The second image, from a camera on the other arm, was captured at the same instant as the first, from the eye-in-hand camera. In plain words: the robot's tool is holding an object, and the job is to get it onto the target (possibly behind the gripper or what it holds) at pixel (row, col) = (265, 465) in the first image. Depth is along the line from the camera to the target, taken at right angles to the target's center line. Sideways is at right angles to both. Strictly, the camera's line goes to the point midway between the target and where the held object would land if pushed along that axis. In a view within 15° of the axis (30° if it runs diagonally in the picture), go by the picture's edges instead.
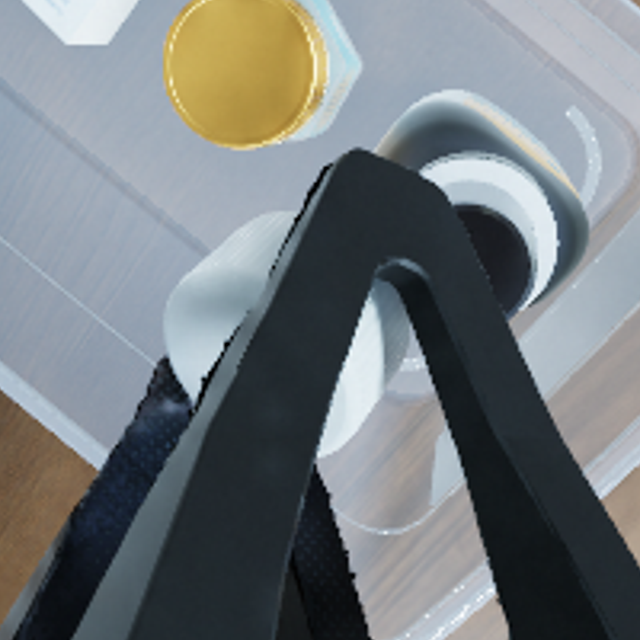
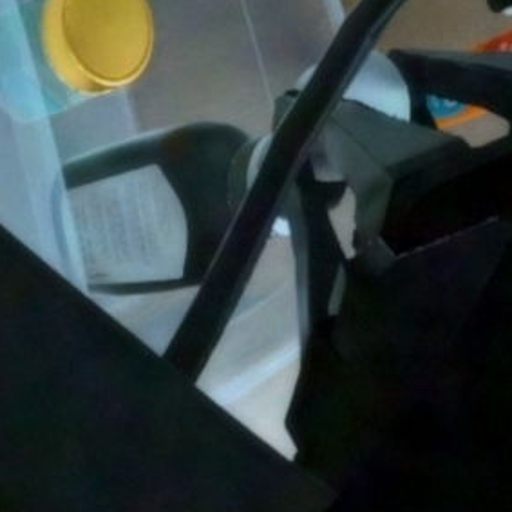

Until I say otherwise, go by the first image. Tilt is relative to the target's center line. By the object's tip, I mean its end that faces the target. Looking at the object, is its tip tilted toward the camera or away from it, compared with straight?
toward

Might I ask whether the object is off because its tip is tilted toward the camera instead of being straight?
Yes

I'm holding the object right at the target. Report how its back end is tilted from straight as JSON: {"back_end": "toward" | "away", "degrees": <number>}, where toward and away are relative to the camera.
{"back_end": "away", "degrees": 22}

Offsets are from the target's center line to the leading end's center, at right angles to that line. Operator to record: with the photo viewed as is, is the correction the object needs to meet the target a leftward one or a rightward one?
Rightward

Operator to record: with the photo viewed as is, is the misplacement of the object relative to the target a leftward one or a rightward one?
Leftward

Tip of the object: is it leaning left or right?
Right.

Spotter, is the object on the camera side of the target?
No
